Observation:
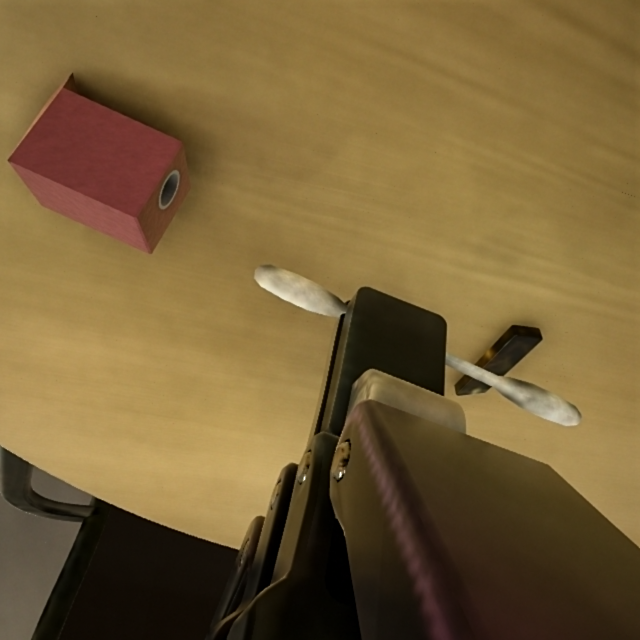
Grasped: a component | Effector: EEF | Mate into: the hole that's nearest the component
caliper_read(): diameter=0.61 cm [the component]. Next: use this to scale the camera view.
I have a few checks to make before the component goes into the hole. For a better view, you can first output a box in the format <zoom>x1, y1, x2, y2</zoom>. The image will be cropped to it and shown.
<zoom>80, 40, 460, 420</zoom>
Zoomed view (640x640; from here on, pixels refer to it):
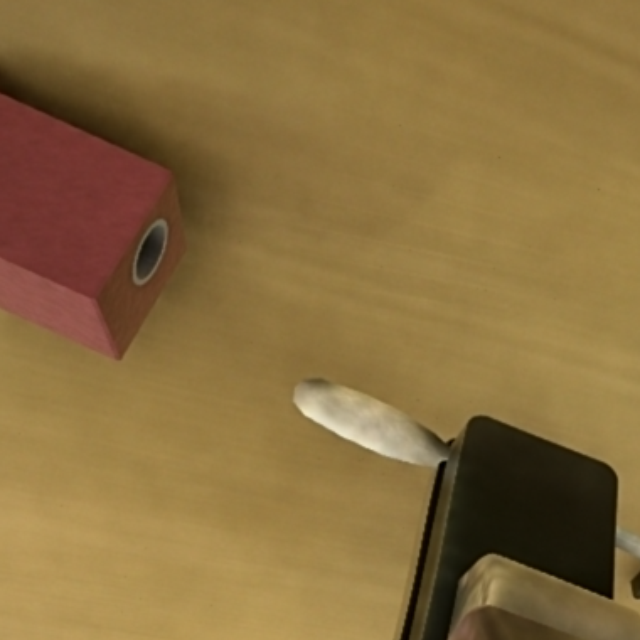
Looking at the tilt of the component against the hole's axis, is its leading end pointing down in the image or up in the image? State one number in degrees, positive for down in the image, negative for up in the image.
-0.7
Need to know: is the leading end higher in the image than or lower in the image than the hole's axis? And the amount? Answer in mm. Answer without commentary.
lower, 8.4 mm
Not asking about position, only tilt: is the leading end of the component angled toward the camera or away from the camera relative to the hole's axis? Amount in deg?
toward, 3.7°
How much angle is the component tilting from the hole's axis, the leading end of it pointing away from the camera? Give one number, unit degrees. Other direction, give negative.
-3.7
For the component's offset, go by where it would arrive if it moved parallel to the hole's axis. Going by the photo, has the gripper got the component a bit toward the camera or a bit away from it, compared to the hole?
A bit toward the camera, 5.0 mm.
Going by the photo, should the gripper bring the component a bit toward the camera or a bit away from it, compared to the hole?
A bit away from the camera, 5.0 mm.
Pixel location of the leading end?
(294, 388)
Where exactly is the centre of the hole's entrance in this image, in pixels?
(150, 252)
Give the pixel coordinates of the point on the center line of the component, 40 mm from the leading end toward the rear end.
(570, 515)
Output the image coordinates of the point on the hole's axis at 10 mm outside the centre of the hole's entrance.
(219, 283)
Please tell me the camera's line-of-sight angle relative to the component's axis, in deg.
85.9°
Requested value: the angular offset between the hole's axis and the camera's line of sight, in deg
70.4°
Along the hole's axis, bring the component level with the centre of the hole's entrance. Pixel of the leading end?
(113, 306)
